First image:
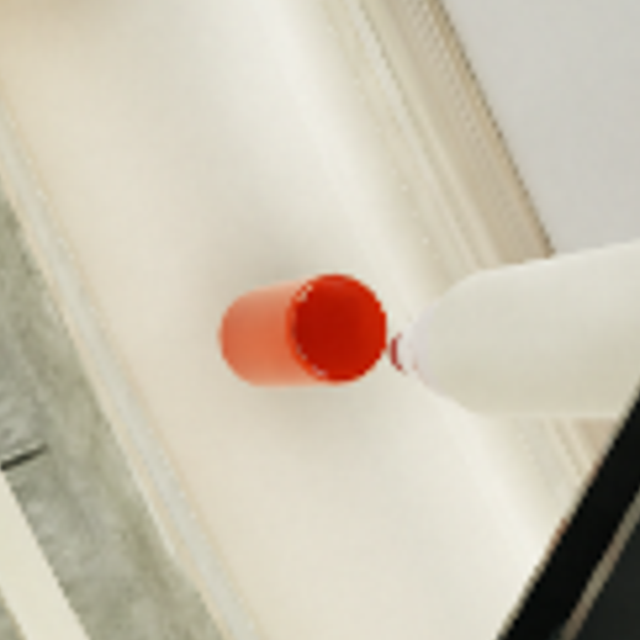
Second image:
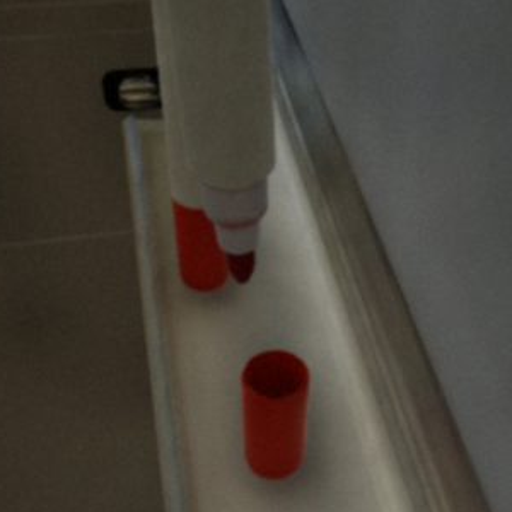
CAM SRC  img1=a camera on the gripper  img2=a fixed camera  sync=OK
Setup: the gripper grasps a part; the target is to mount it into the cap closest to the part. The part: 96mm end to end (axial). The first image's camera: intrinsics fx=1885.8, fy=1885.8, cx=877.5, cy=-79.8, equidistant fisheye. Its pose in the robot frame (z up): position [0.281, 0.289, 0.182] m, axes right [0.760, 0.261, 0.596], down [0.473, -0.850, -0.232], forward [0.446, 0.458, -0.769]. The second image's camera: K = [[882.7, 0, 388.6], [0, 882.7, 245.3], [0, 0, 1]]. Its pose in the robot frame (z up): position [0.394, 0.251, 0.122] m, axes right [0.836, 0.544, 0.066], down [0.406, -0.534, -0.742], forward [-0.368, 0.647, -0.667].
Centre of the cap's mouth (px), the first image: (338, 328)
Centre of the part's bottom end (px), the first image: (396, 353)
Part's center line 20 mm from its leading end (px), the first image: (493, 344)
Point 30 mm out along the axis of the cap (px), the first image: (467, 312)
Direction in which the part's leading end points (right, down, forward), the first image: [-0.58, 0.23, 0.78]
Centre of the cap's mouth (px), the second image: (275, 374)
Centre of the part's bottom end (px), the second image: (242, 281)
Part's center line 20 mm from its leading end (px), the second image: (232, 164)
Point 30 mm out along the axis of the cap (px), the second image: (271, 230)
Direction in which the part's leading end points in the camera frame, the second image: [-0.04, 0.74, 0.67]
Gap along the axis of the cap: 22.6 mm
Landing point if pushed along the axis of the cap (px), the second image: (249, 385)
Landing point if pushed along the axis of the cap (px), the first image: (306, 360)
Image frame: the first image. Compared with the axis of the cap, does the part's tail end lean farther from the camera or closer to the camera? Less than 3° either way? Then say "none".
none
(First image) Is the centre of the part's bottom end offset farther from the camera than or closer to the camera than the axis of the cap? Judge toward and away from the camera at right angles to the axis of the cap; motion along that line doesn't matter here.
Closer
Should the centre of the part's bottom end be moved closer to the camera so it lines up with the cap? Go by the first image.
No
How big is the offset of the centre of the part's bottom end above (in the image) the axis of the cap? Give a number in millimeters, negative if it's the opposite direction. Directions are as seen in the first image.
-2.7
